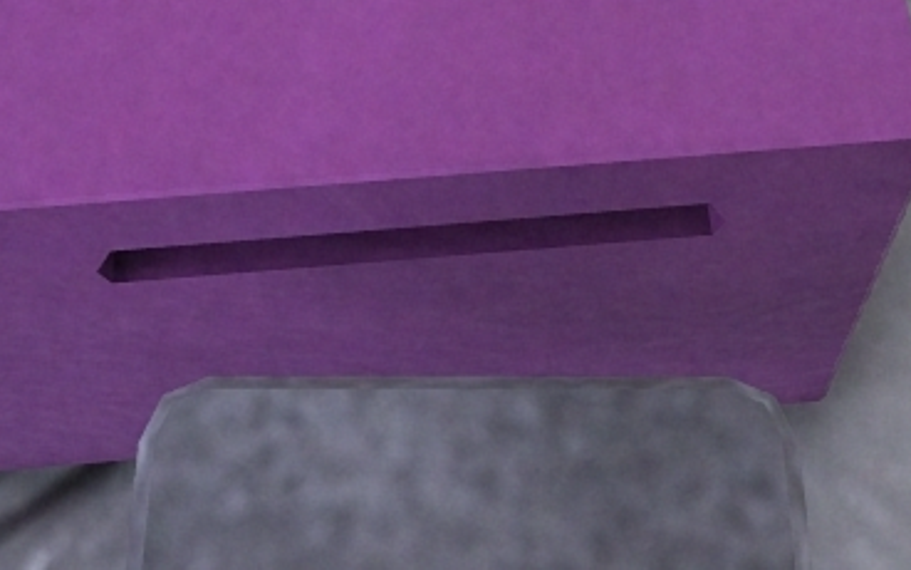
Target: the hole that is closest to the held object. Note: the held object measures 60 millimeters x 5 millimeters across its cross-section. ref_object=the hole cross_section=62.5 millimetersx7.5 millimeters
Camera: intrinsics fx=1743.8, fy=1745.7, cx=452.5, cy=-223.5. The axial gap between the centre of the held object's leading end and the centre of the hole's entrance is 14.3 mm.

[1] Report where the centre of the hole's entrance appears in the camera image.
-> (413, 243)

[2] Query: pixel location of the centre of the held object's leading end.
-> (468, 375)

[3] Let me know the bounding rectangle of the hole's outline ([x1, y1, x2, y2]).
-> [88, 201, 728, 284]

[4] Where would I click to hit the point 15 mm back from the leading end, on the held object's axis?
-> (468, 549)

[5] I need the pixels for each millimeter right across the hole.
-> 10.1

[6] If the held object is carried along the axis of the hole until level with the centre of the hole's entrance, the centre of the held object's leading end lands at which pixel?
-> (455, 231)

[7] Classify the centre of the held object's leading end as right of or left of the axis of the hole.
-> Right

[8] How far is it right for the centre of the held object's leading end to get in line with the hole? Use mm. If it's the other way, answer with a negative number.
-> -4

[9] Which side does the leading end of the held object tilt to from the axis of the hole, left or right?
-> Right

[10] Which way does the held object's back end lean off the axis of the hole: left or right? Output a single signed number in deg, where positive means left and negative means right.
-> +5

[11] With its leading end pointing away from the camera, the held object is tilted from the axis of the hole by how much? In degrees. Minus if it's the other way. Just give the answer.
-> -3

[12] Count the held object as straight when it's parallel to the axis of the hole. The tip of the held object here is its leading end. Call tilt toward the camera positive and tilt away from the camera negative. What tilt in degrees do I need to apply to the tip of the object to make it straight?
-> -3°

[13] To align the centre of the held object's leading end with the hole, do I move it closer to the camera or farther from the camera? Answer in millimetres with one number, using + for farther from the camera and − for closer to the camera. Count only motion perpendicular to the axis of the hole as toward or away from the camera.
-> +2
